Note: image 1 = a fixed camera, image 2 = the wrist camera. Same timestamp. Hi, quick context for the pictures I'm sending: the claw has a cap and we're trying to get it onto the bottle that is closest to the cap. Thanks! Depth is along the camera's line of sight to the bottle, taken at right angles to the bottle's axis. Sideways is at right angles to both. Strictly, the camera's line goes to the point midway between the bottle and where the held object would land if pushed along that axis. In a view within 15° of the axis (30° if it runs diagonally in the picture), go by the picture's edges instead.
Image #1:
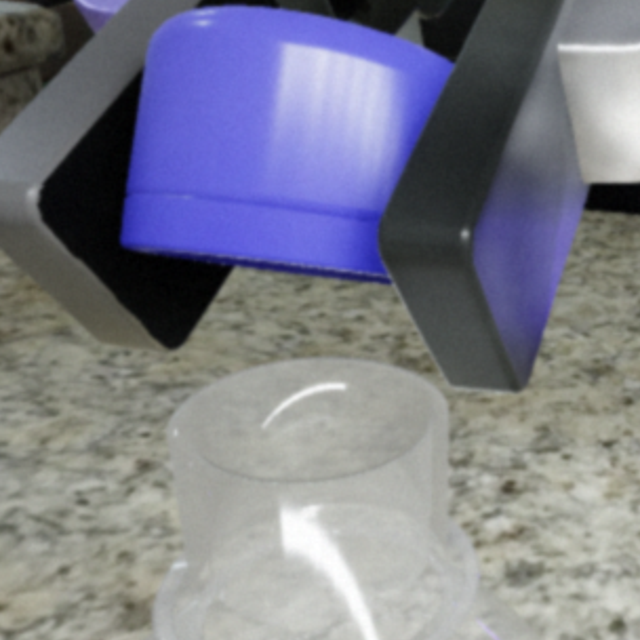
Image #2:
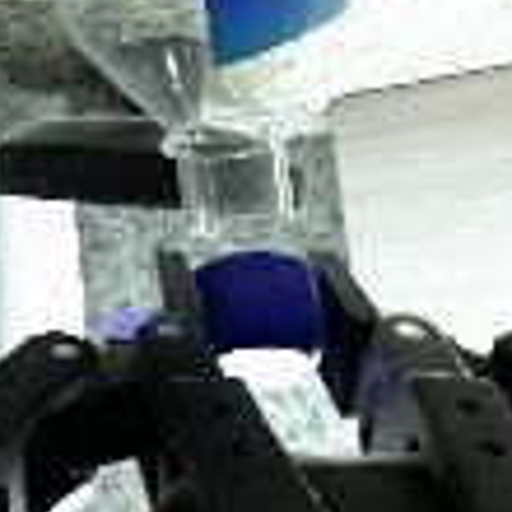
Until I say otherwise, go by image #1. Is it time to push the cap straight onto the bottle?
Not yet. Tilt the cap's rear end 9° left and 24° toward the camera, pivoting on its leading end. Move the cap 1.6 mm toward the camera. Then slide it straight on.
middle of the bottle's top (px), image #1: (316, 415)
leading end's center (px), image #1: (313, 272)
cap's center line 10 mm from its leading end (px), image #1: (324, 164)
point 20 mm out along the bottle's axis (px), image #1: (303, 220)
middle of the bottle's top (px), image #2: (239, 225)
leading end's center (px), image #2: (247, 286)
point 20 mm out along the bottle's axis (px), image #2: (251, 311)
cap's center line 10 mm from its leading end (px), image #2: (252, 326)
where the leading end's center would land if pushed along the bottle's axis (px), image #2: (239, 224)
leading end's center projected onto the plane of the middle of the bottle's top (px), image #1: (321, 406)
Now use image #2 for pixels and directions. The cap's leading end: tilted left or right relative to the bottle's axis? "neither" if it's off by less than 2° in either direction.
neither
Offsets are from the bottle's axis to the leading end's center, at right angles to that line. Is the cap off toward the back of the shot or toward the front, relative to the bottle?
Toward the front
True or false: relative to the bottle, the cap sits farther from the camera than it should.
False
